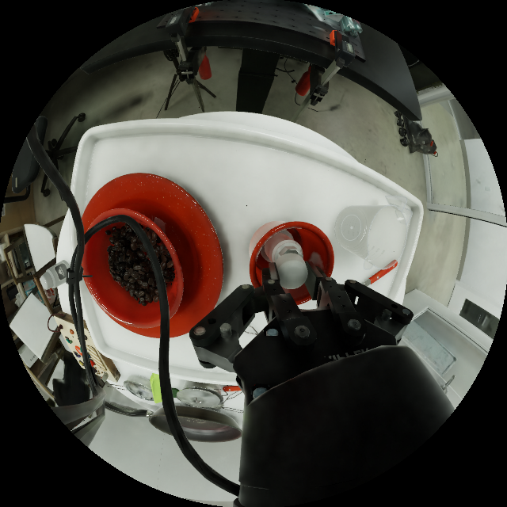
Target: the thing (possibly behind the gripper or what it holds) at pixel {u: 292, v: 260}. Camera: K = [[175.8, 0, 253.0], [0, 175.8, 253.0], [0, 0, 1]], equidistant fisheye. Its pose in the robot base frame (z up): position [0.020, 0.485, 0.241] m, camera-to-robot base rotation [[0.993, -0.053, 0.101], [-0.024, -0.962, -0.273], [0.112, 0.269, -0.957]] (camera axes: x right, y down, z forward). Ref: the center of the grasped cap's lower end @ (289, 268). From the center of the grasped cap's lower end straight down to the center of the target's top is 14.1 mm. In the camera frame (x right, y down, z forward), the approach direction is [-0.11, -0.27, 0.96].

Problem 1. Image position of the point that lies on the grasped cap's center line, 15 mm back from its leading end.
(292, 275)
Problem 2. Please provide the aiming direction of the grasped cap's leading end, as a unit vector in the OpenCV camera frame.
[0.01, -0.37, 0.93]
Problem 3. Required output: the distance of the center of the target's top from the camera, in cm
18.5 cm
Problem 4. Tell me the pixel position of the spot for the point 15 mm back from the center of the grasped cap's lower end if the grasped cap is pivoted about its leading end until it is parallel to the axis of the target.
(294, 274)
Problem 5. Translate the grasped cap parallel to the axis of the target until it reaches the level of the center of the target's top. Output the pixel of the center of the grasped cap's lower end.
(285, 263)
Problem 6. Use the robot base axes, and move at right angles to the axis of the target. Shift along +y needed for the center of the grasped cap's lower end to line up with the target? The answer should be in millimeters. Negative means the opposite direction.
3.2
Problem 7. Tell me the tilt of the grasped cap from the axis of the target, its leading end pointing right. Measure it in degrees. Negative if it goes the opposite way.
7
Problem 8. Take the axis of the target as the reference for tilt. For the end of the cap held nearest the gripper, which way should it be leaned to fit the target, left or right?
right
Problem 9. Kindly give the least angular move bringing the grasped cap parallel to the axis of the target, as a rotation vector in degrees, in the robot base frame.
[-6, 7, 0]
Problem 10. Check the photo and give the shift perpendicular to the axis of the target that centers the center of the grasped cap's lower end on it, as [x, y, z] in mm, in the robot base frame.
[7.6, 3.2, 0.0]
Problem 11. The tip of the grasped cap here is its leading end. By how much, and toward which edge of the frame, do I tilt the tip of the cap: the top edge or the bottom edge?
6° toward the bottom edge
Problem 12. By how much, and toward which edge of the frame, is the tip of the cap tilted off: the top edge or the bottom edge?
6° toward the top edge
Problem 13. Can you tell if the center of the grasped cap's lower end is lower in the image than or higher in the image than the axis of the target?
Lower
